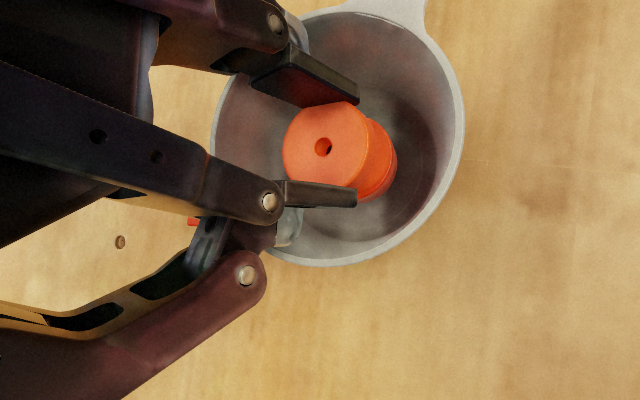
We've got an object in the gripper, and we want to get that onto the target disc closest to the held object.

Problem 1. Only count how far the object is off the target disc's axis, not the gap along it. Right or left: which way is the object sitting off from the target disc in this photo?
left
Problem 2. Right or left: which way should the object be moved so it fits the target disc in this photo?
right
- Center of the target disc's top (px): (348, 156)
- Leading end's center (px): (333, 151)
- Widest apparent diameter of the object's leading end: 93 px
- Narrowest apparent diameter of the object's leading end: 80 px
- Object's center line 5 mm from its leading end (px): (327, 149)
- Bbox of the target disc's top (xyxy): [308, 114, 393, 199]
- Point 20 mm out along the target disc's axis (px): (335, 144)
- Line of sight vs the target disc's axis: 20°
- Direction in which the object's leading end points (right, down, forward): [0.48, 0.08, 0.88]
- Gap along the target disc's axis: 9 mm
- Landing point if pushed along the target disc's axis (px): (339, 157)
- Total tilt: 9°
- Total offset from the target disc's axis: 4 mm
